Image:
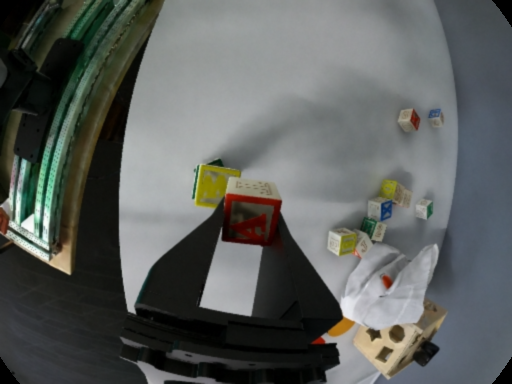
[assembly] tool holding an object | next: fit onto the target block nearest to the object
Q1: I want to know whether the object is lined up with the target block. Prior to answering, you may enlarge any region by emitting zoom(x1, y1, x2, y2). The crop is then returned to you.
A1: zoom(180, 100, 330, 250)
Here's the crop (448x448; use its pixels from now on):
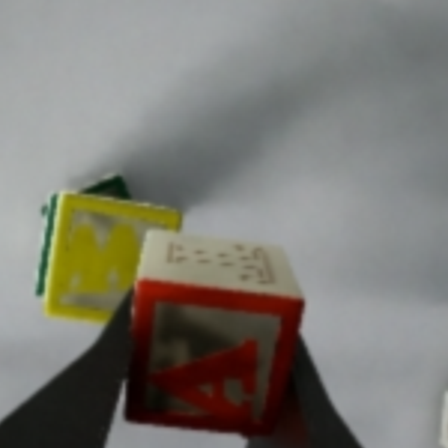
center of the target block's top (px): (113, 263)
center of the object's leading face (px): (207, 299)
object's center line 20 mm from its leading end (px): (209, 339)
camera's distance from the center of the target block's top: 15.0 cm
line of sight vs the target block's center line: 9 degrees
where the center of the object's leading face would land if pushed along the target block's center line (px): (193, 289)
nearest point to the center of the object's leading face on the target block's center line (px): (120, 271)
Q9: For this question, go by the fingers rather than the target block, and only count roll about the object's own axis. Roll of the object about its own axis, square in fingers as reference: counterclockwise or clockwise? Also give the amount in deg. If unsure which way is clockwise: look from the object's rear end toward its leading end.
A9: 9 degrees counterclockwise
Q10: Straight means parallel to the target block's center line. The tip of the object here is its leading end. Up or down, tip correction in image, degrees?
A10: Down 12°
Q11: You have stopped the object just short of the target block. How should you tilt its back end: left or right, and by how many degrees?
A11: Right, 13°
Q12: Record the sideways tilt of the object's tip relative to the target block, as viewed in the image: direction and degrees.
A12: Right, 13°
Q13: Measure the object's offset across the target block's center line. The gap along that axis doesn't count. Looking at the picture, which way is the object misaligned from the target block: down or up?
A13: Down
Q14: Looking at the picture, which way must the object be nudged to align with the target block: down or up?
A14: Up
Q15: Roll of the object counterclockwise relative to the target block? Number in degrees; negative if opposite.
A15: 4
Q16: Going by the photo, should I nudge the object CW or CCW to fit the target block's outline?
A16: Nudge it 4° CW.
